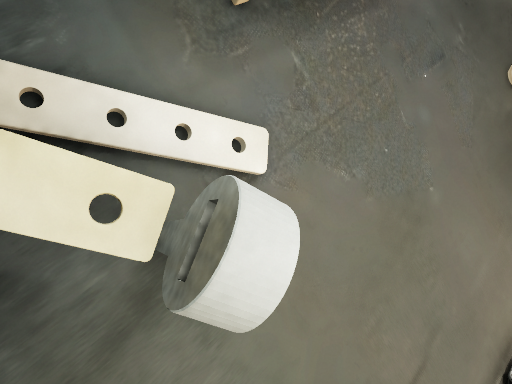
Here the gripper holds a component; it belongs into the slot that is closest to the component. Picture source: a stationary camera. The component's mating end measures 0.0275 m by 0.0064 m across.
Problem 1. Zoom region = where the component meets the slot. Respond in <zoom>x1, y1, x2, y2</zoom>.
<zoom>0, 74, 310, 384</zoom>
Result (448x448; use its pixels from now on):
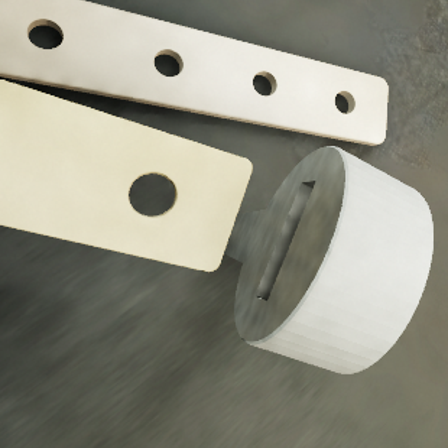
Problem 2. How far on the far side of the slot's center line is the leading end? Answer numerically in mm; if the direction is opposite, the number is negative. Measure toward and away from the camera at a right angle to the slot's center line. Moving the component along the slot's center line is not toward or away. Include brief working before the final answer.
Leading end at [235, 215], slot at [285, 238]
Gap along the axis ≈ 12.3 mm
Pushed straight in, it lands at [280, 235]
Its miss has a component of 5.5 px to the far side
Scale that way ≈ 1.42 px/mm
Offset = 5.5 / 1.42 = 3.9 mm
So: 3.9
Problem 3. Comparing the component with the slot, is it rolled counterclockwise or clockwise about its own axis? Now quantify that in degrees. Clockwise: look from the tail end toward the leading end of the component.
Clockwise, 4 degrees
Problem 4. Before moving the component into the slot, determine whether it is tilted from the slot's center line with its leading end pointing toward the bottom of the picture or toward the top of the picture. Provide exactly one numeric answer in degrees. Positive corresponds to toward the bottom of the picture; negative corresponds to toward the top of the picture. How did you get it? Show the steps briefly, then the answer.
Leading end at [235, 215]
30 mm back along its center line: [101, 177]
If it were straight, that would be at [108, 160]
The difference has a component of 19.1 px toward the bottom of the picture
At about 4.76 px/mm, that's 19.1 / 4.76 = 4.0 mm
Its tail end leans asin(4.0 / 30) = 8° that way, so its leading end points toward the top of the picture
So: -8
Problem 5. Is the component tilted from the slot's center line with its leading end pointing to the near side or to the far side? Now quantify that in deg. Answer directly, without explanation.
Near side, 5 degrees
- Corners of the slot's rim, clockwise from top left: [301, 182], [316, 180], [267, 301], [254, 295]
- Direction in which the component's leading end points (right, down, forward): [0.88, 0.31, 0.37]
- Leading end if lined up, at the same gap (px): [239, 218]
